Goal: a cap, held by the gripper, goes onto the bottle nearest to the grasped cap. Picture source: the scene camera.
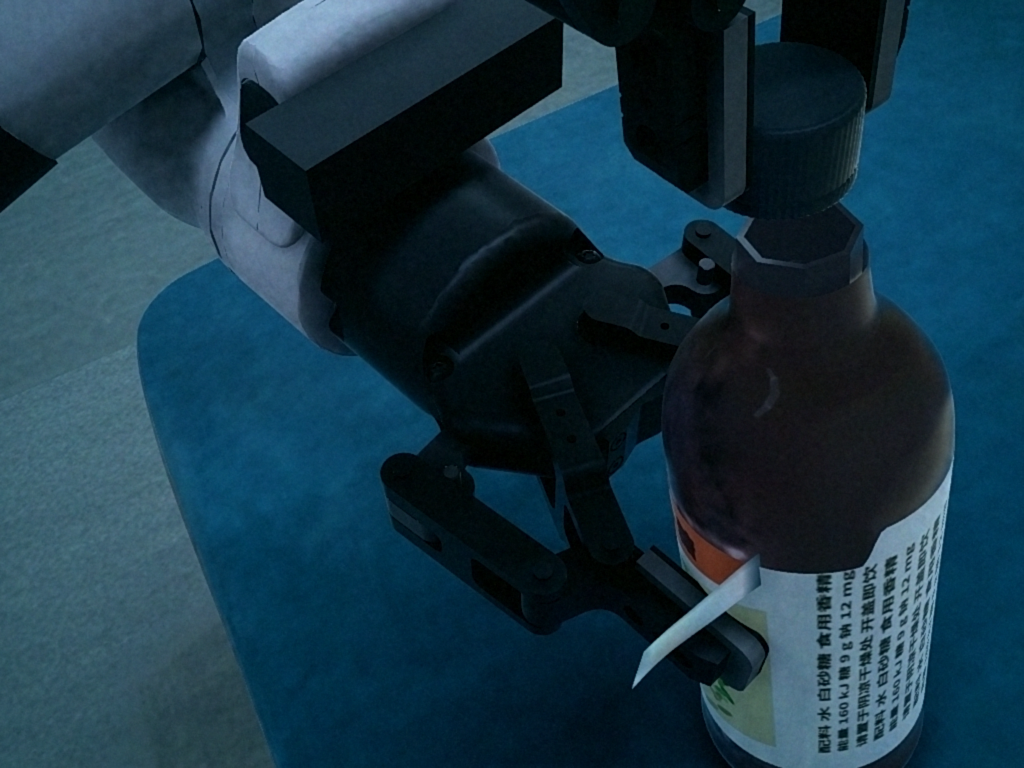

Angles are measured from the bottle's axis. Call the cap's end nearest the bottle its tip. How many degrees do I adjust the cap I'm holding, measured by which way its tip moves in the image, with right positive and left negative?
5°

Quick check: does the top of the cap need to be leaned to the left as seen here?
Yes.

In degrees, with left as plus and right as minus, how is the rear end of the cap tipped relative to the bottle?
-5°

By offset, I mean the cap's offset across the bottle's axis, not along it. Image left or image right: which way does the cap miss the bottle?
Image left

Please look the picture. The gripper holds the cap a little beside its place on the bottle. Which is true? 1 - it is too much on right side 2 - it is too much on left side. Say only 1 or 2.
2

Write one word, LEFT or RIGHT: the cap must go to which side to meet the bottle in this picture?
RIGHT

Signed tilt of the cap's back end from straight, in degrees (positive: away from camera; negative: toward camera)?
-6°
